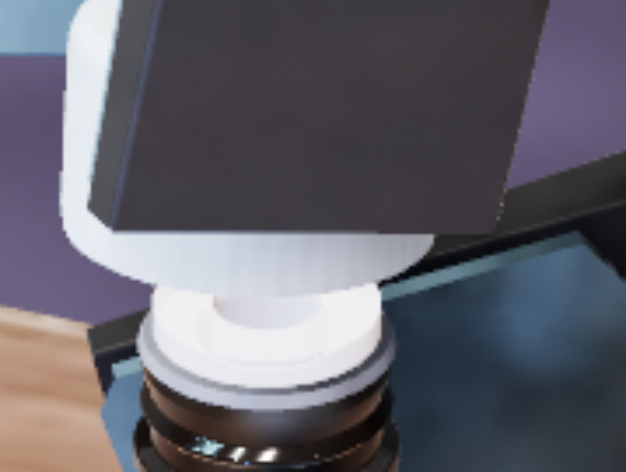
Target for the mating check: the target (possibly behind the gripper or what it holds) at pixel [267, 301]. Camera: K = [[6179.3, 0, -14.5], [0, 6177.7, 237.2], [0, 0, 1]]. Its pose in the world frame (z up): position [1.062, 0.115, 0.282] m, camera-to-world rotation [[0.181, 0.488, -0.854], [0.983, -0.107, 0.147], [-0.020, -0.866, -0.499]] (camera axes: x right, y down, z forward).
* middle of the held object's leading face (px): (248, 223)
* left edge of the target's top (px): (150, 300)
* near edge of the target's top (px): (267, 361)
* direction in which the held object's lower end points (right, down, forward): [-0.02, 0.92, 0.39]
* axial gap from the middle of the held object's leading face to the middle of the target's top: 9 mm
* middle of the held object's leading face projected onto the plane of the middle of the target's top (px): (248, 324)
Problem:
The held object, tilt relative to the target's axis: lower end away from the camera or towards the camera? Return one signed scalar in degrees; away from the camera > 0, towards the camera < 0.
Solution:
-7.0
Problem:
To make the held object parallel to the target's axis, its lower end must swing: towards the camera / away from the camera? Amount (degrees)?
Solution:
away, 7.0 degrees
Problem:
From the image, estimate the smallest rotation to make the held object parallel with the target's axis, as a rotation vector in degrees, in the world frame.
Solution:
[3, 6, 0]
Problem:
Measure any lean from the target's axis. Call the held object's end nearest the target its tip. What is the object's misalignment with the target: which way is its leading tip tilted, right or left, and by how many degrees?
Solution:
Left, 2.0 degrees
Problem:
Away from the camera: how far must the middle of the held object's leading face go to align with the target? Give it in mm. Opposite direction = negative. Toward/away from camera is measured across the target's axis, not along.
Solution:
3
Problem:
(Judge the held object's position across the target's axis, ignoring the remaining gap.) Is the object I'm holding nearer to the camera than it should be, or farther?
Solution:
It's nearer than it should be.
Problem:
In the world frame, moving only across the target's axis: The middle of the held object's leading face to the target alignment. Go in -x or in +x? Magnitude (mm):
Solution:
-x, 3 mm
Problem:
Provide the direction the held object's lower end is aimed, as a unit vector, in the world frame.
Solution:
[0.11, -0.06, -0.99]
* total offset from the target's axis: 4 mm
